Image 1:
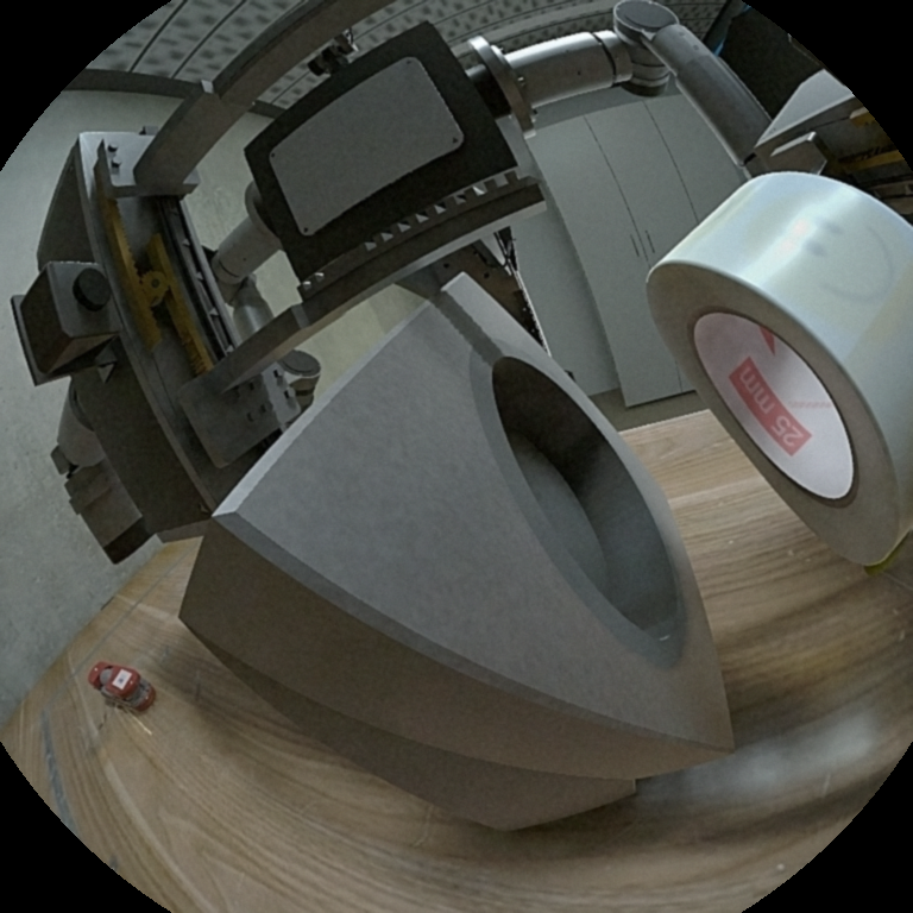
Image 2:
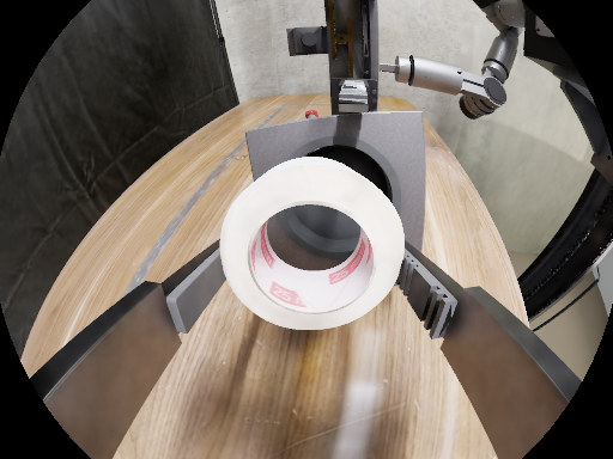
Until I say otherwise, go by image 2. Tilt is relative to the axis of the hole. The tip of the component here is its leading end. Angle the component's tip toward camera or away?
toward

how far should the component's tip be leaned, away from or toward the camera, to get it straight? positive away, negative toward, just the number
-3°

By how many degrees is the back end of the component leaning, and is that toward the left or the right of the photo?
9°, toward the right.

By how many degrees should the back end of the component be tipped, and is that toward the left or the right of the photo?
9°, toward the left.

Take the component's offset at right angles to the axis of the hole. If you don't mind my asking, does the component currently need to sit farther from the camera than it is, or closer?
closer

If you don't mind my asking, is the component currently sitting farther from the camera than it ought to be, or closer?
farther

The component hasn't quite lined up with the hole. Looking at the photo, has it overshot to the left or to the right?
It has overshot to the left.

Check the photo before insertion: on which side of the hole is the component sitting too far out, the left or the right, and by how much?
The left, 7 mm
